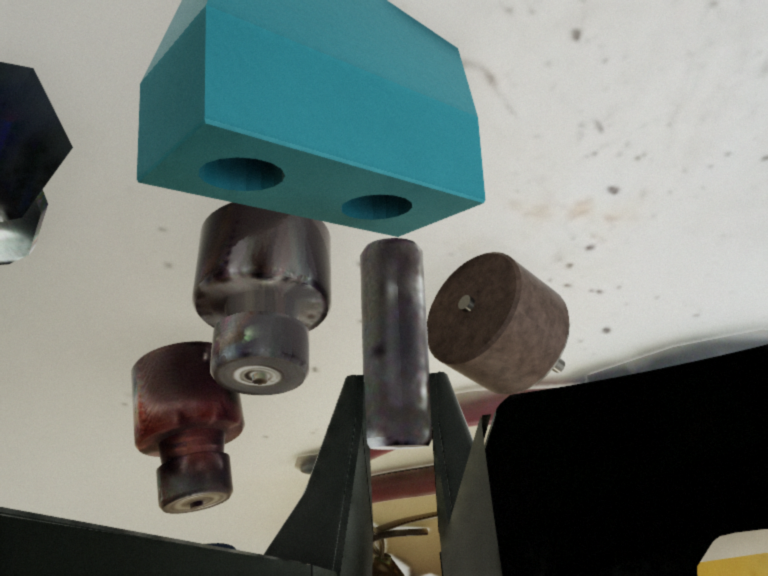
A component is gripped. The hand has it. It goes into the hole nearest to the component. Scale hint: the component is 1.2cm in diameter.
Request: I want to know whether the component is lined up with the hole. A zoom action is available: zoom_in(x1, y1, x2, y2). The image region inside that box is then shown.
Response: zoom_in(100, 150, 500, 550)
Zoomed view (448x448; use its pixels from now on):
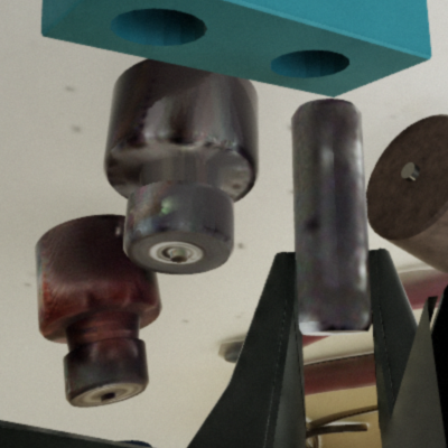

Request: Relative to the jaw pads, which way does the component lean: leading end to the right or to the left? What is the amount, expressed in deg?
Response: right, 1°

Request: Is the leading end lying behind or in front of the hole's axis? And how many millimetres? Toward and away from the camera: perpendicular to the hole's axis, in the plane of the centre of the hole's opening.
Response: 0 mm

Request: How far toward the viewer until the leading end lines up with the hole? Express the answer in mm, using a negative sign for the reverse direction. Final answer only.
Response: 0

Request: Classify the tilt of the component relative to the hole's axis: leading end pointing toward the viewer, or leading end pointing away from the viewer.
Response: away

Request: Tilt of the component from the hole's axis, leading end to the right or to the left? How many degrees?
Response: right, 1°

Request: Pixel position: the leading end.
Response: (326, 109)

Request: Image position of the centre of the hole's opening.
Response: (309, 64)

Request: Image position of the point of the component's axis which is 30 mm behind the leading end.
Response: (333, 284)

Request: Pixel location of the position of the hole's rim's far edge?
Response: (310, 77)

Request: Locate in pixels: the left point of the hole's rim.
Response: (269, 66)

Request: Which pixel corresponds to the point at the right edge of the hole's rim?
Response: (350, 62)

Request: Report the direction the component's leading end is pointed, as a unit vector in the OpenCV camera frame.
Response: [-0.04, -0.95, 0.31]

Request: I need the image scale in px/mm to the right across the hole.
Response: 5.7

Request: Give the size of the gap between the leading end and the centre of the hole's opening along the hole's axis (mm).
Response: 8 mm

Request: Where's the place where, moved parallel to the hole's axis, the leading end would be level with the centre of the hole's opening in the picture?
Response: (323, 64)

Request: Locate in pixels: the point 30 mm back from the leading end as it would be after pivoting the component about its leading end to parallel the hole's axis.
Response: (336, 285)
